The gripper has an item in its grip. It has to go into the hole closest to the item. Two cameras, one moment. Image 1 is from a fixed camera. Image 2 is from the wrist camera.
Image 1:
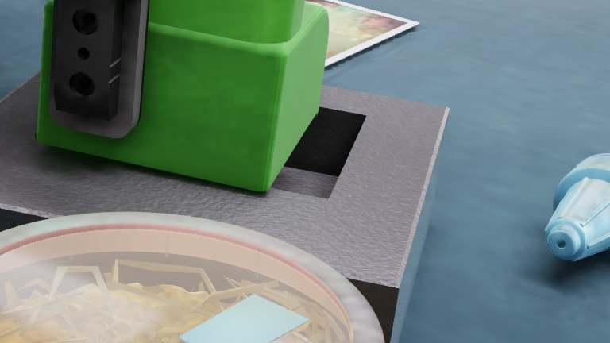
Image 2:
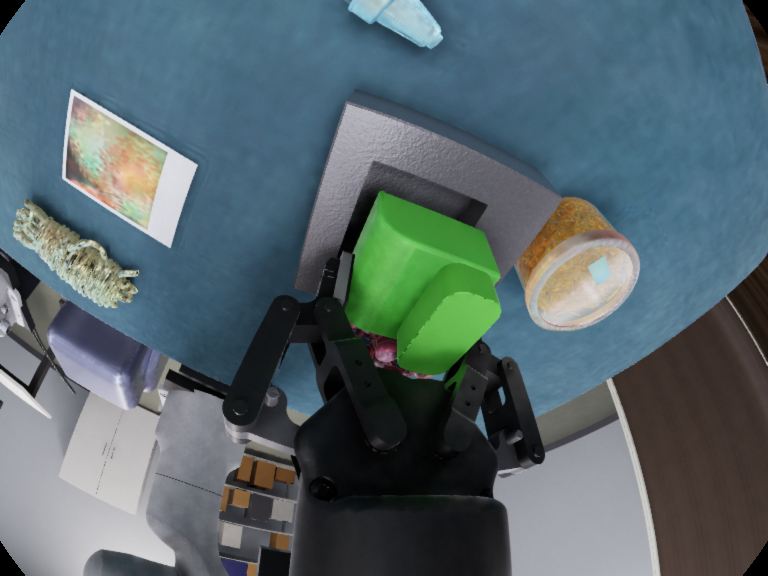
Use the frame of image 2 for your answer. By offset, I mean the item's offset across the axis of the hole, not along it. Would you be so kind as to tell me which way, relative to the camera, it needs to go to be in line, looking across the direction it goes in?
Toward the camera
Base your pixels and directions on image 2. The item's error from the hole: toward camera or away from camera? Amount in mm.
Away from camera, 15.2 mm.
